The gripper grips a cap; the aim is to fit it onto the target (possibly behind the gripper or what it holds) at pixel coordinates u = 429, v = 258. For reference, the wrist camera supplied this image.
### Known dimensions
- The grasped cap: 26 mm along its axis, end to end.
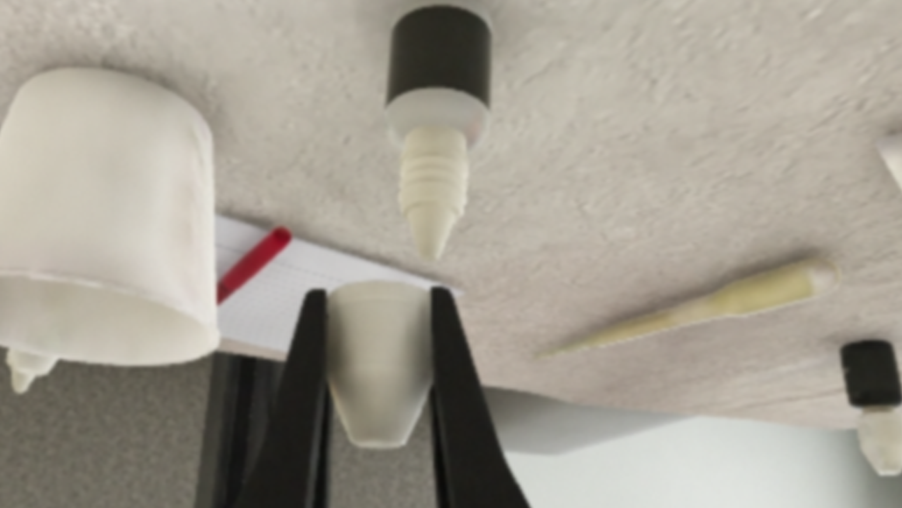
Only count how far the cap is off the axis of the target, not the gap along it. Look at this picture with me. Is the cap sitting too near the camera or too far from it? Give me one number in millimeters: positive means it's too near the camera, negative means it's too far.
+8.5 mm
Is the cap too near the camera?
Yes
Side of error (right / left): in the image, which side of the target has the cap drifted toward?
Left
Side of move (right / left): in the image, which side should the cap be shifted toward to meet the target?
Right
